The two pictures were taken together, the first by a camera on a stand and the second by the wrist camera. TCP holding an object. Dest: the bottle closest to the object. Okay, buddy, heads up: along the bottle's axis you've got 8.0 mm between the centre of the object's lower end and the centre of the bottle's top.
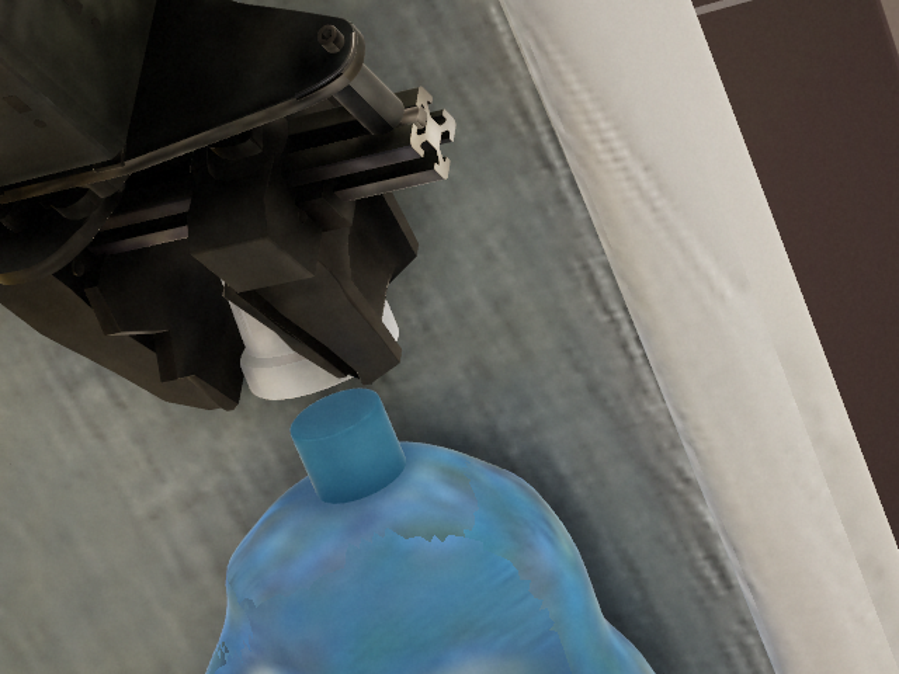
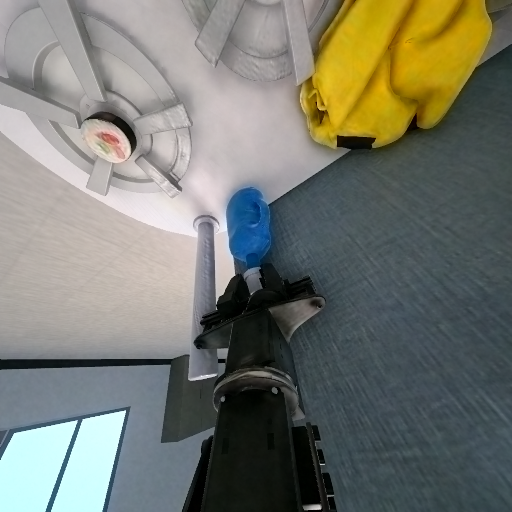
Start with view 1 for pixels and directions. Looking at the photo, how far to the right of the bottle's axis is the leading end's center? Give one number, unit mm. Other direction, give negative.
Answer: 2.0
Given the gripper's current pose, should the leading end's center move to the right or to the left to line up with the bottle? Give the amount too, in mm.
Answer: Left, 2.0 mm
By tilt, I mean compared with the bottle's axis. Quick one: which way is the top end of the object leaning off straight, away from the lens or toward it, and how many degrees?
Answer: Away from the lens, 4°
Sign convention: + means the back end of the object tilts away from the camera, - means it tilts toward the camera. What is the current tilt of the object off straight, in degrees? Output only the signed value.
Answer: +4
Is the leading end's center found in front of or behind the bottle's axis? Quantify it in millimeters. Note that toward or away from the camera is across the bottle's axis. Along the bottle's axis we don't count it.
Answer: Behind, 1.7 mm
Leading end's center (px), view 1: (325, 362)
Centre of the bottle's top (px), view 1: (333, 412)
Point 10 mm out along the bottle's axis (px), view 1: (310, 360)
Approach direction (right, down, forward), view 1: [0.35, 0.85, 0.40]
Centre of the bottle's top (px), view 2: (253, 265)
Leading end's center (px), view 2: (255, 273)
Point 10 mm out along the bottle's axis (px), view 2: (255, 273)
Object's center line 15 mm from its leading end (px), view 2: (258, 285)
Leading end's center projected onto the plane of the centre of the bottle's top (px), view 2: (254, 267)
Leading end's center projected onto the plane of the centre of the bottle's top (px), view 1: (343, 404)
